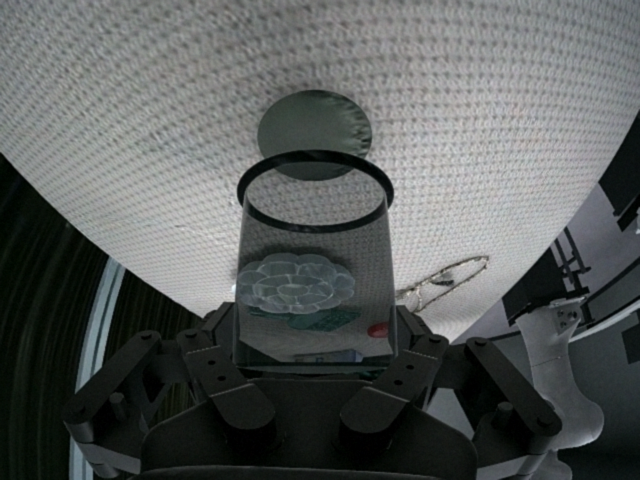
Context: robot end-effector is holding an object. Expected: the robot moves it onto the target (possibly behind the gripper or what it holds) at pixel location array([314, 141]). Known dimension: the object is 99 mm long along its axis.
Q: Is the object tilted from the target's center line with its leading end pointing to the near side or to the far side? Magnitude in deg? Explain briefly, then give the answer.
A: Leading end at [314, 195]
50 mm back along its center line: [314, 279]
If it were straight, that would be at [316, 272]
The difference has a component of 8.3 px to the far side
At about 0.85 px/mm, that's 8.3 / 0.85 = 9.8 mm
Its back end leans asin(9.8 / 50) = 11° that way, so its leading end points to the near side
Answer: 11° to the near side

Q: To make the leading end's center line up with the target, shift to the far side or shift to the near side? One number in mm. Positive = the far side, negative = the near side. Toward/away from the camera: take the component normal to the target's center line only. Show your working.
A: Leading end at [314, 195], target at [314, 141]
Gap along the axis ≈ 43.4 mm
Pushed straight on, it lands at [314, 149]
Its miss has a component of 7.5 px to the far side
Scale that way ≈ 1.14 px/mm
Offset = 7.5 / 1.14 = 6.6 mm
Answer: -6.6
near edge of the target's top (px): [314, 90]
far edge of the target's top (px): [315, 181]
